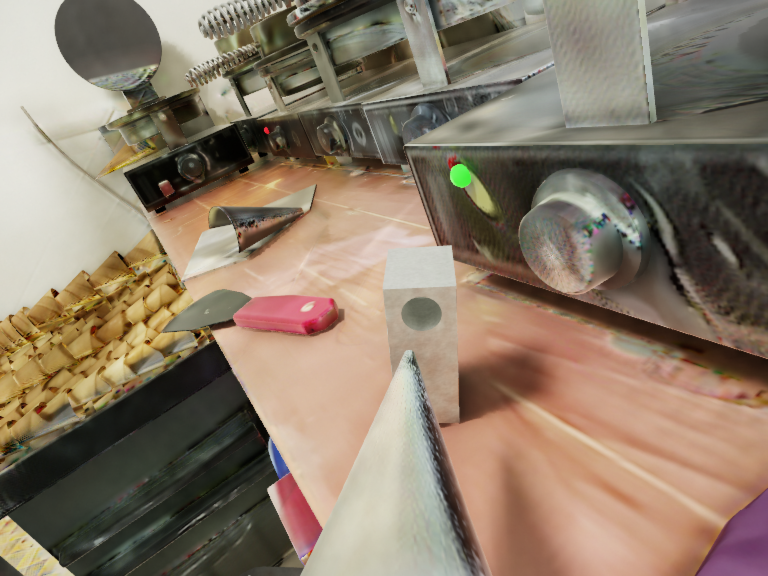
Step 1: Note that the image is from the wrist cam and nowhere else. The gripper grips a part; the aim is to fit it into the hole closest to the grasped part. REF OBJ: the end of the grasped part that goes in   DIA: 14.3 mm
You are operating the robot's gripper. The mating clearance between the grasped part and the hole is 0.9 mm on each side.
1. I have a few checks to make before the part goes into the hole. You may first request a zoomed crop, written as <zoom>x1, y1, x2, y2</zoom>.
<zoom>300, 250, 530, 480</zoom>
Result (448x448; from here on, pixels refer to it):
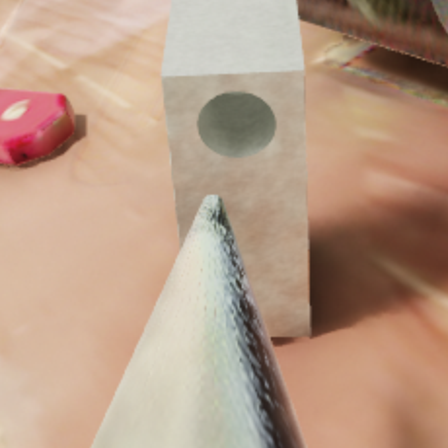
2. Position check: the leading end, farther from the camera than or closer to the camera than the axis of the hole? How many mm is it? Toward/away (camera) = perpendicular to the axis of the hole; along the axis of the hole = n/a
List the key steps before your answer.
Leading end at [213, 197], hole at [236, 125]
Gap along the axis ≈ 19.0 mm
Pushed straight in, it lands at [215, 141]
Its miss has a component of 17.2 px farther from the camera
Scale that way ≈ 4.03 px/mm
Offset = 17.2 / 4.03 = 4.3 mm
Answer: 4.3 mm farther
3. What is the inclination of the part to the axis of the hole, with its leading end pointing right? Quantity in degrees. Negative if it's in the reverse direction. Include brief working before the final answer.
Leading end at [213, 197]
30 mm back along its center line: [208, 305]
If it were straight, that would be at [209, 308]
The difference has a component of 1.0 px left
At about 6.11 px/mm, that's 1.0 / 6.11 = 0.2 mm
Its tail end leans asin(0.2 / 30) = 0° that way
Answer: 0
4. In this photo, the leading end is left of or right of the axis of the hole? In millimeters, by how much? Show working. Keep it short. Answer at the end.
Leading end at [213, 197], hole at [236, 125]
Gap along the axis ≈ 19.0 mm
Pushed straight in, it lands at [215, 141]
Its miss has a component of 20.5 px left
Scale that way ≈ 4.82 px/mm
Offset = 20.5 / 4.82 = 4.3 mm
Answer: 4.3 mm left
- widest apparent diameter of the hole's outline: 79 px
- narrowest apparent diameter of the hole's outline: 66 px
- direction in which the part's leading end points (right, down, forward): [0.07, -0.48, 0.88]
